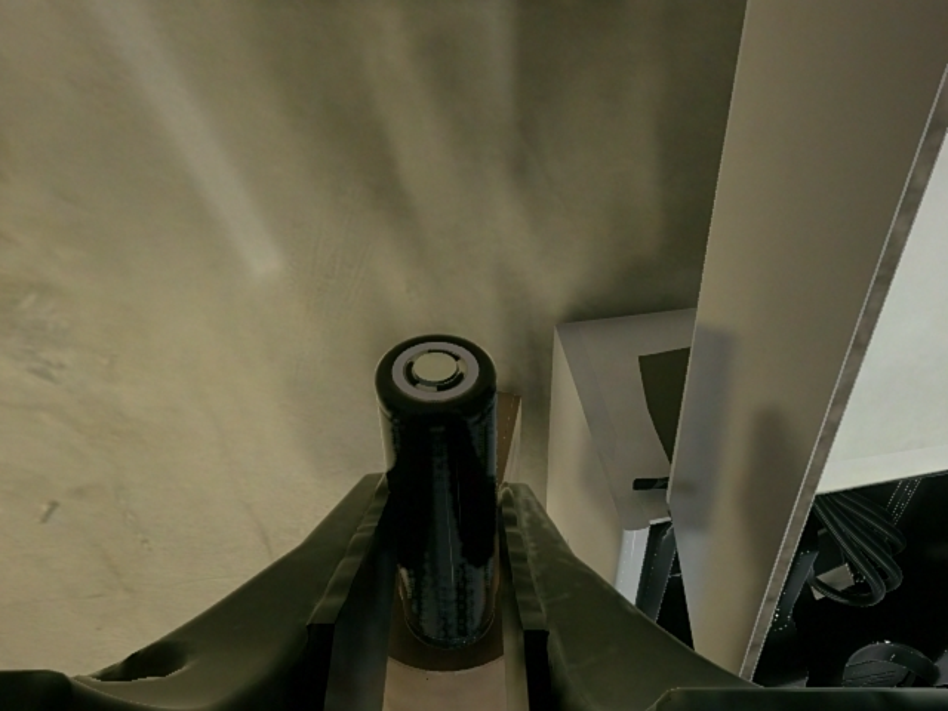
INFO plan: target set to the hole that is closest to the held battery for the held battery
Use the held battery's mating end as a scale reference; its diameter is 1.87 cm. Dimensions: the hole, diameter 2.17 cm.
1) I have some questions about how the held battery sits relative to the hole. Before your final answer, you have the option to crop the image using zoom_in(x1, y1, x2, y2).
zoom_in(190, 291, 610, 711)
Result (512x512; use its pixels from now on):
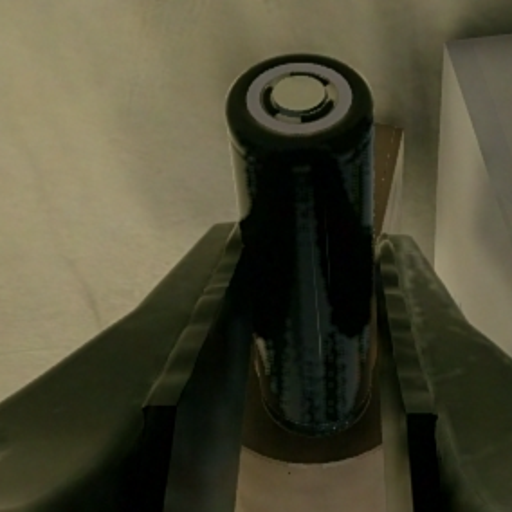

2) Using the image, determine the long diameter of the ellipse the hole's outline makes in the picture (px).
123 px

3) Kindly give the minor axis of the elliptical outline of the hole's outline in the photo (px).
108 px

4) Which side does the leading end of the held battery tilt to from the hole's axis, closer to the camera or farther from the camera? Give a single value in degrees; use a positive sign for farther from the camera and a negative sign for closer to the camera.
-1

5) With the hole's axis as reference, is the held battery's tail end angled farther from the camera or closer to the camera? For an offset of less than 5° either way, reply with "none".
none

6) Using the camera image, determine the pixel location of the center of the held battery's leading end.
x=316, y=389

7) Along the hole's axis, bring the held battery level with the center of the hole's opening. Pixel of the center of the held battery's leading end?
x=317, y=396

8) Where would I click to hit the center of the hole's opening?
x=314, y=349

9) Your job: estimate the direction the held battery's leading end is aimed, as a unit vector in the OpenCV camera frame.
[0.01, 0.76, 0.65]

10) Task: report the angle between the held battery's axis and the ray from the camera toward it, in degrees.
32°

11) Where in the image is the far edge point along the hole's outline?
x=310, y=297

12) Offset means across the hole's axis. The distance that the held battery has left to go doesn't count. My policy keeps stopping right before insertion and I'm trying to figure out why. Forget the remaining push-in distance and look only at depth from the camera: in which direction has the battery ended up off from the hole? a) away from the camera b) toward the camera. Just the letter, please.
b

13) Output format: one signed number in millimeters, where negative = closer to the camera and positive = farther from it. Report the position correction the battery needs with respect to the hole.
9.0

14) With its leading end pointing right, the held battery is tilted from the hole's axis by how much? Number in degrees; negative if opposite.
-1

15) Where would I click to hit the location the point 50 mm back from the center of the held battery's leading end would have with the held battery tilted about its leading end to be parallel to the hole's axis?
x=299, y=188

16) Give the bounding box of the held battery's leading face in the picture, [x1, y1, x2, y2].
[261, 342, 371, 440]
